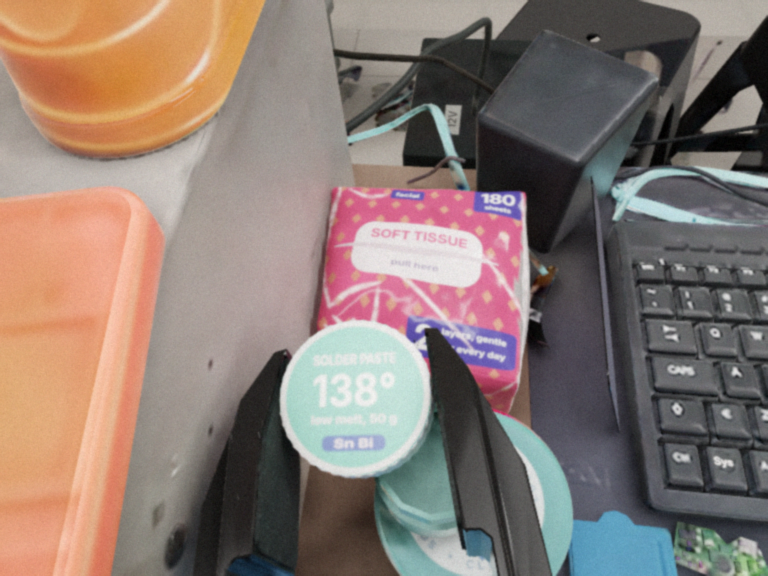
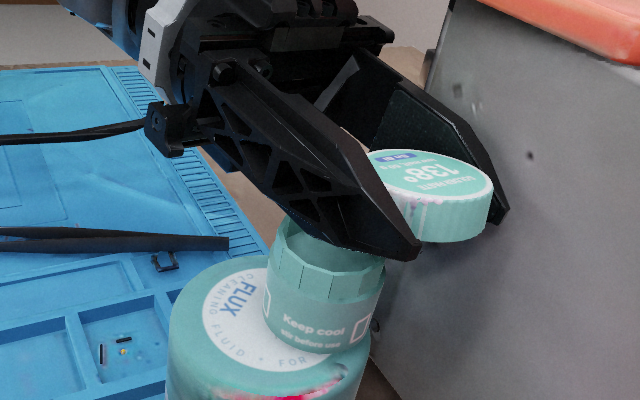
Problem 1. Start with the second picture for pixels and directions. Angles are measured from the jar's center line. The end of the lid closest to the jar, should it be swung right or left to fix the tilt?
It should be swung left.
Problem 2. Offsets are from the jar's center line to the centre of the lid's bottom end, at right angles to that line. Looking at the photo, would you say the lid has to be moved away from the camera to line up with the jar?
No
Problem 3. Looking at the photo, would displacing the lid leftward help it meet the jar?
Yes
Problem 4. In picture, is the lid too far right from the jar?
Yes
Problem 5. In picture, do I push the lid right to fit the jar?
No
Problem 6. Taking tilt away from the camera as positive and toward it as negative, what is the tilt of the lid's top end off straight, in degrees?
+10°
